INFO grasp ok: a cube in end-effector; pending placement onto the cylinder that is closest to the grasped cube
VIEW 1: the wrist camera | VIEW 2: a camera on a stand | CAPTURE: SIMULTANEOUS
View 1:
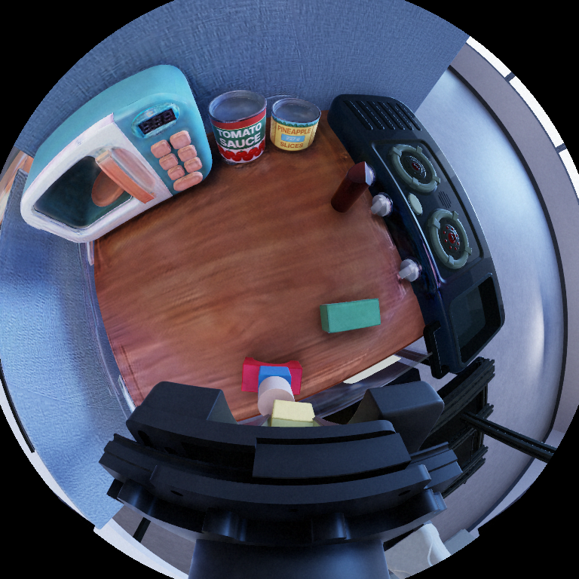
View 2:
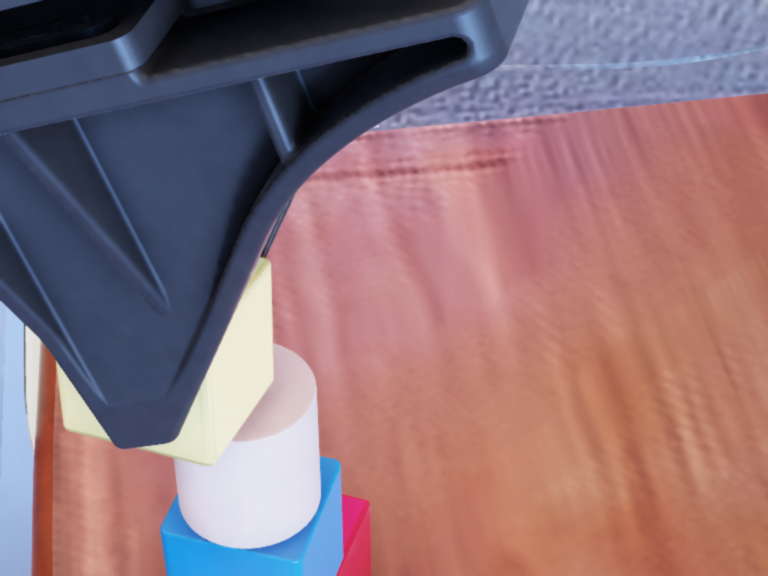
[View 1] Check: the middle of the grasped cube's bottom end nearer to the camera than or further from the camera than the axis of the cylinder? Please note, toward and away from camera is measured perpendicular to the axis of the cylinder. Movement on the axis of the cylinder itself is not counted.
Further
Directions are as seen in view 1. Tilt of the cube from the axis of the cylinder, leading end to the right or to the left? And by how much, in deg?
6° right
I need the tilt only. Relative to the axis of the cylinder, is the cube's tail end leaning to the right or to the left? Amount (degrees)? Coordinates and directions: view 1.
6° left
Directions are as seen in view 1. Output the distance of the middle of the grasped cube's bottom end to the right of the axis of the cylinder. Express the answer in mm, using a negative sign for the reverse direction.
8.3
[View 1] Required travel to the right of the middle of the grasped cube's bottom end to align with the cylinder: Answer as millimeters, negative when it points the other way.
-8.3
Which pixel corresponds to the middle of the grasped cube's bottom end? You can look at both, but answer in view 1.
x=290, y=418
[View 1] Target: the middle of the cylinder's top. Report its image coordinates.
x=276, y=405
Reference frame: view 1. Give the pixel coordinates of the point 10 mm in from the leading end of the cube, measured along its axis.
x=290, y=424
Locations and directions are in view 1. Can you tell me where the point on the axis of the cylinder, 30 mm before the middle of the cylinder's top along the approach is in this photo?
x=278, y=425
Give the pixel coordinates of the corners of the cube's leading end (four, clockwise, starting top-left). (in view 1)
x=273, y=398, x=311, y=402, x=305, y=435, x=269, y=431
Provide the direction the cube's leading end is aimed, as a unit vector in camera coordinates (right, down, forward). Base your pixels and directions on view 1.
[0.00, 0.07, 1.00]
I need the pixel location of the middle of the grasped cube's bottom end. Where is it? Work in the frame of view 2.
x=171, y=404
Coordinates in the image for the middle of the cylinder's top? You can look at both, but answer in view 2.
x=241, y=388
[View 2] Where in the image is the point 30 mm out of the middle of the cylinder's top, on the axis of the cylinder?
x=232, y=268
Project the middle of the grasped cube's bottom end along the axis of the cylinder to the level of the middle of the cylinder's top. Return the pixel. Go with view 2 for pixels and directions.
x=172, y=416
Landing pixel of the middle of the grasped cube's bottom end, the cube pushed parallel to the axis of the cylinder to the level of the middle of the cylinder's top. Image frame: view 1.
x=289, y=416
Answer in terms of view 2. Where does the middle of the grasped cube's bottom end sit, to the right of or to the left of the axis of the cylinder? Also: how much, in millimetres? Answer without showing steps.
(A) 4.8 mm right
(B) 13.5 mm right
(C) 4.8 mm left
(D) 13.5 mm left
D
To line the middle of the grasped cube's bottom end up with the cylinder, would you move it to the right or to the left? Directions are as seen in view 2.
Right
